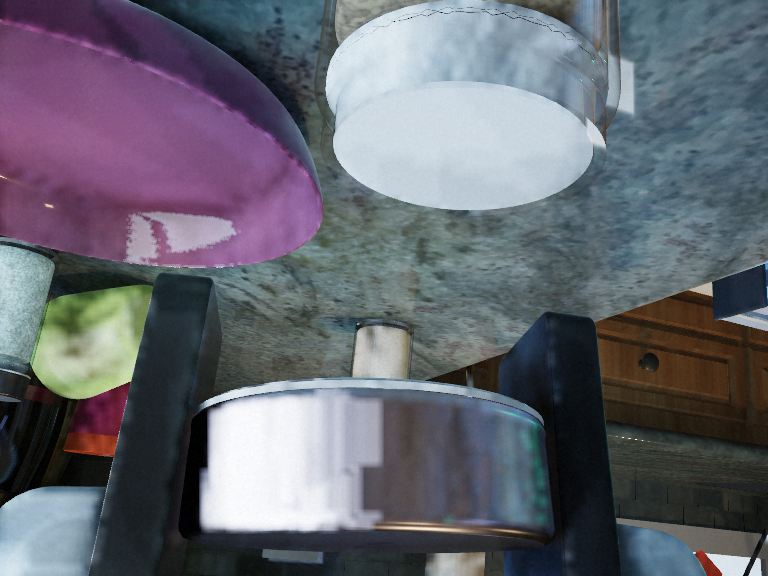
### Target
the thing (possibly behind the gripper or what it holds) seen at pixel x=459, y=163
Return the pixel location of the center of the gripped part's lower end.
(368, 425)

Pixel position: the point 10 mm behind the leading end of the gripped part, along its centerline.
(366, 505)

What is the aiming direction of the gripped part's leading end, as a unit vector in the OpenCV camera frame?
[0.01, -0.92, 0.40]

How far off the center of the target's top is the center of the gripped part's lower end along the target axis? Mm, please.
37.7 mm

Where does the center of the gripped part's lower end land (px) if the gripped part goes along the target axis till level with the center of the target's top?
(395, 165)

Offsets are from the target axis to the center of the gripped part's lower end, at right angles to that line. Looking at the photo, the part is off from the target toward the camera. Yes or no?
No

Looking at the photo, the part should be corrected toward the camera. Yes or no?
Yes

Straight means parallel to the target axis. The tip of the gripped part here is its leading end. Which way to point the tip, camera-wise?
Toward the camera.

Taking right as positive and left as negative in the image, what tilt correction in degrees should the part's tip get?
4.8°
